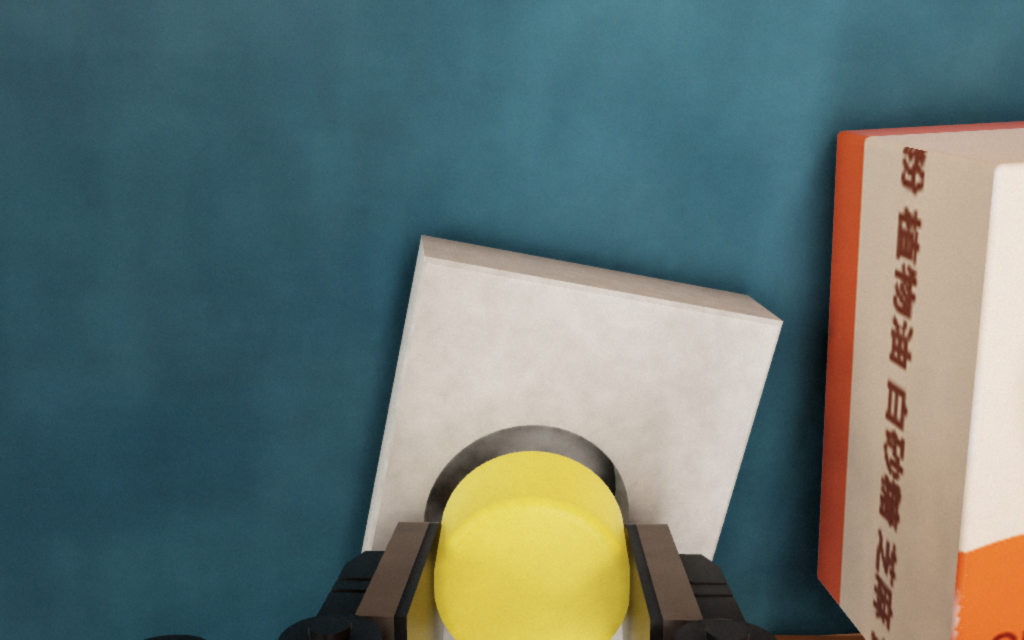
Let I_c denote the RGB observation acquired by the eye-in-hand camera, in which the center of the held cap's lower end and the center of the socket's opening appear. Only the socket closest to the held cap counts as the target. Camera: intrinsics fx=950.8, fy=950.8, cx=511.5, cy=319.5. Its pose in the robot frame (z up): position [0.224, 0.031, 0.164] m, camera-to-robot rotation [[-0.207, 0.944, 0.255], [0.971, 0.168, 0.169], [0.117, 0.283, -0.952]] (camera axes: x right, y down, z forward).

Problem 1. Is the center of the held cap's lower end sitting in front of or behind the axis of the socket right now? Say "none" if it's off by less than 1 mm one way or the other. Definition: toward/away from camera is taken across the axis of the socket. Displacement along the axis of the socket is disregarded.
none
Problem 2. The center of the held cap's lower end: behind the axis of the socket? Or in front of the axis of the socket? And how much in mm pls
1 mm behind
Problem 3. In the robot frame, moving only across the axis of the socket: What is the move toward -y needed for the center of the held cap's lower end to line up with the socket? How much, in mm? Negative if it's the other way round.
0
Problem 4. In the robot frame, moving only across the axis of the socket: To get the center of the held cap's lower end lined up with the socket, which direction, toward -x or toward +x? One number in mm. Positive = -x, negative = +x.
1
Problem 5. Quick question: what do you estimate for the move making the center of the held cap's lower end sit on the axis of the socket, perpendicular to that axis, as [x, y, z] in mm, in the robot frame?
[-0.6, -0.4, 0.0]
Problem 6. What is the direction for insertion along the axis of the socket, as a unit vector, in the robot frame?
[0.00, 0.00, -1.00]
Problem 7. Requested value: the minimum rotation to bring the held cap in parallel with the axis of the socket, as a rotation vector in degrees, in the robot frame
[-8, -2, 0]
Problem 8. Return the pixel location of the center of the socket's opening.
(527, 521)
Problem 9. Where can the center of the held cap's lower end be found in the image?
(532, 534)
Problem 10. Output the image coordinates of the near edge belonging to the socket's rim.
(502, 429)
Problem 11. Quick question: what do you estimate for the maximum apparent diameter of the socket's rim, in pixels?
207
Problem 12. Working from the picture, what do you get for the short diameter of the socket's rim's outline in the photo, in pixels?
183
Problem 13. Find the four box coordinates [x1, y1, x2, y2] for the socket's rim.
[424, 425, 628, 611]
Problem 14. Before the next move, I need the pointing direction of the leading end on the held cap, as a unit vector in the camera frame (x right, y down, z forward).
[0.02, -0.29, 0.96]
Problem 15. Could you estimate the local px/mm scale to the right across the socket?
5.8
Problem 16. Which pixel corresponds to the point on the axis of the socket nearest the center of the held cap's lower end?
(530, 531)
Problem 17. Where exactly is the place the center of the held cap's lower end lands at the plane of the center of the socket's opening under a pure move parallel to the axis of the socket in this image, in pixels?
(529, 524)
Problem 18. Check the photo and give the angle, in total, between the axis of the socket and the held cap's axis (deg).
8
